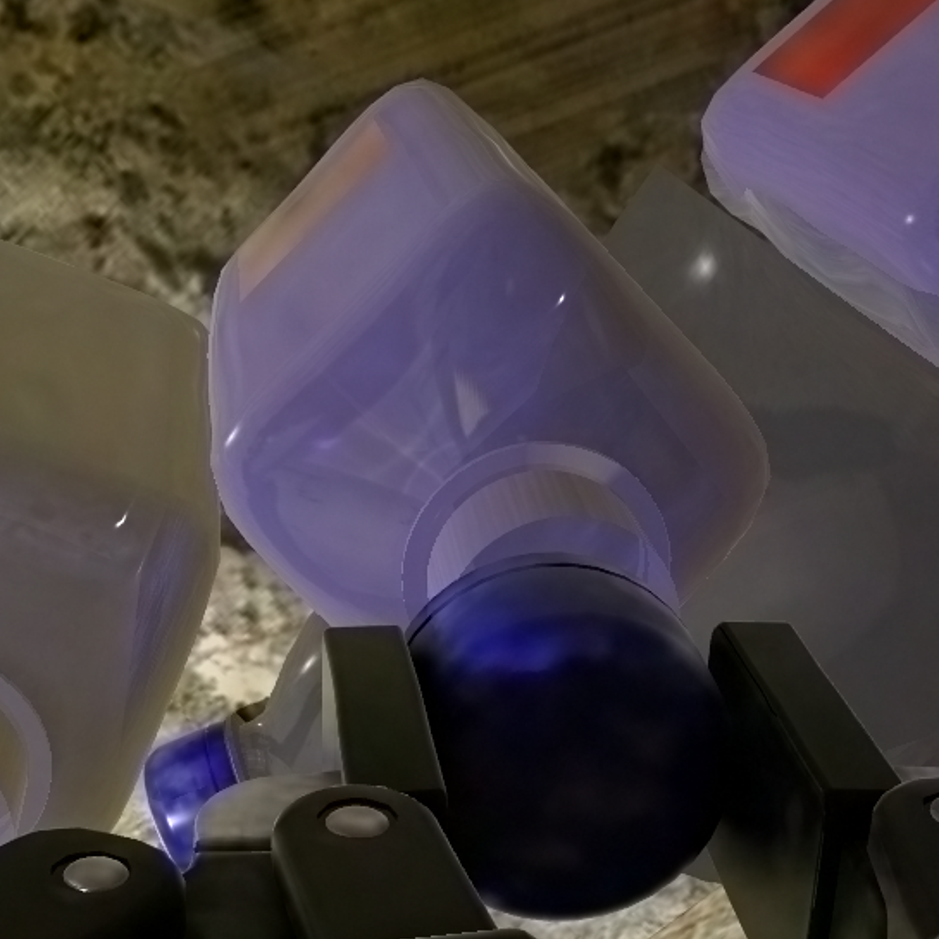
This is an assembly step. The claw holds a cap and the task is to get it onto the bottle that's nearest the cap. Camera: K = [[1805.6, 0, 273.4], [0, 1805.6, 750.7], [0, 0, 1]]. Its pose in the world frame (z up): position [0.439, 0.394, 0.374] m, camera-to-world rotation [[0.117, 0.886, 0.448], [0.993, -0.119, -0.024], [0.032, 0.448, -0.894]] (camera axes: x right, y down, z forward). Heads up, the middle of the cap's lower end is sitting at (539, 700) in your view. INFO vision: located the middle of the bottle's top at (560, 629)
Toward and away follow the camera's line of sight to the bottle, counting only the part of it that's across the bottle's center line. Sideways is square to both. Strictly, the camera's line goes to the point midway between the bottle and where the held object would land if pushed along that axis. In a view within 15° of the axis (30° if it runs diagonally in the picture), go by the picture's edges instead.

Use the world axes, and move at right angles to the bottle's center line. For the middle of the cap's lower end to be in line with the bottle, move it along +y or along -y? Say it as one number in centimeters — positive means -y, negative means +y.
-0.58
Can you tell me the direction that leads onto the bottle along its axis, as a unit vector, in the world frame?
[0.00, 0.00, -1.00]
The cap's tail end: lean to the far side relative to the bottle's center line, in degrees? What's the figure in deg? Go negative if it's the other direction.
-1
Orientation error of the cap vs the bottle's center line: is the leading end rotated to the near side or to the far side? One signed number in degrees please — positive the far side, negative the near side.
1
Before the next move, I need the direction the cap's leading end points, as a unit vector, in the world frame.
[0.02, 0.01, -1.00]
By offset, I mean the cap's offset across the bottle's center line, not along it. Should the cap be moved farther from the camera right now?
Yes
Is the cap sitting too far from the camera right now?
No
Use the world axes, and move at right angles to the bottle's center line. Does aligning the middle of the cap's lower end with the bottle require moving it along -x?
no
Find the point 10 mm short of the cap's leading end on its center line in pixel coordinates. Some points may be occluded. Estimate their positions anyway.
(556, 744)
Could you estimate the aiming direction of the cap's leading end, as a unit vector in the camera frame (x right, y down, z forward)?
[-0.02, -0.43, 0.90]
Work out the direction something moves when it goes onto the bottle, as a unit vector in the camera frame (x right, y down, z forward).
[-0.03, -0.45, 0.89]
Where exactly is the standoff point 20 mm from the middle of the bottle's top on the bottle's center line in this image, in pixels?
(595, 708)
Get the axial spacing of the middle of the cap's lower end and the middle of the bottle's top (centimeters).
2.21 cm
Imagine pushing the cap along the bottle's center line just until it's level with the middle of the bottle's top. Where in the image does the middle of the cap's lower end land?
(506, 614)
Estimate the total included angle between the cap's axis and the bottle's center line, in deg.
1°
